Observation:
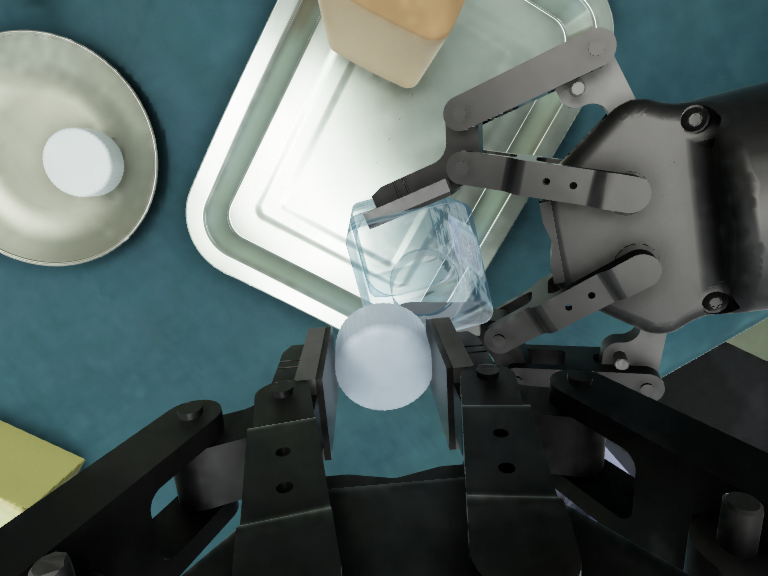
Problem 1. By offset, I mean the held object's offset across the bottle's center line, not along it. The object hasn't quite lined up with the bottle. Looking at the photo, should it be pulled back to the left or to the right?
It should be pulled back to the right.

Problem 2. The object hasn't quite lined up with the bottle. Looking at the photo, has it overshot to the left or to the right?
It has overshot to the left.

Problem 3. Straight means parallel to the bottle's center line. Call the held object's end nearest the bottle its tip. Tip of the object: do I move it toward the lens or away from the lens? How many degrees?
Away from the lens, 9°

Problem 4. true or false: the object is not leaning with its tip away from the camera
true

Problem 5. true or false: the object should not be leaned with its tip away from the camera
false

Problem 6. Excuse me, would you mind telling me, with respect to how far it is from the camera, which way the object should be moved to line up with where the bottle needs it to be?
Nearer the camera
